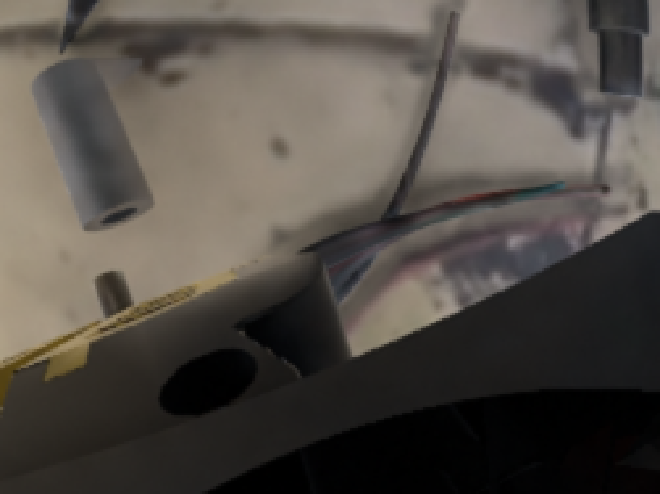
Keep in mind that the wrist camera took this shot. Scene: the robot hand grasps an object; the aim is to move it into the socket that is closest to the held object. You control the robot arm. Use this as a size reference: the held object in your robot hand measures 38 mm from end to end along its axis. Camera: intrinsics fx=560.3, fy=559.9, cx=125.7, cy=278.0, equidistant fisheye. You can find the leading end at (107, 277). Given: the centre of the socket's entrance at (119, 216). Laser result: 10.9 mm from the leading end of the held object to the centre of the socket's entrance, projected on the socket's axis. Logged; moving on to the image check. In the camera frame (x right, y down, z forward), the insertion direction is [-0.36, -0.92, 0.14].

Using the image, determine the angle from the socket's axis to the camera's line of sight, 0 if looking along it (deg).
76

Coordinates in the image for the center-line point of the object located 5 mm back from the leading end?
(115, 300)

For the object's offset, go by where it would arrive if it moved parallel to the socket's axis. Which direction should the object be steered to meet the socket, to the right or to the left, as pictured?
It should be steered to the right.

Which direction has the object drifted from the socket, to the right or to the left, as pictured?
It has drifted to the left.

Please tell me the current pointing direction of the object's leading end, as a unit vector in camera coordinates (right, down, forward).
[-0.31, -0.90, 0.30]

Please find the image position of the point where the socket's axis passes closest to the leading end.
(138, 265)

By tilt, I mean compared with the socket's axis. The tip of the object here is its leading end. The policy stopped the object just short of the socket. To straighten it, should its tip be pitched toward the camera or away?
Its tip should be pitched toward the camera.

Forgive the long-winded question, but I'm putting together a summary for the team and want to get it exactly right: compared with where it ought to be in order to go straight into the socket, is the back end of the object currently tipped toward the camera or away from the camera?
Toward

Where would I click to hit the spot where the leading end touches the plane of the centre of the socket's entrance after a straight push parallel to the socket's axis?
(89, 227)
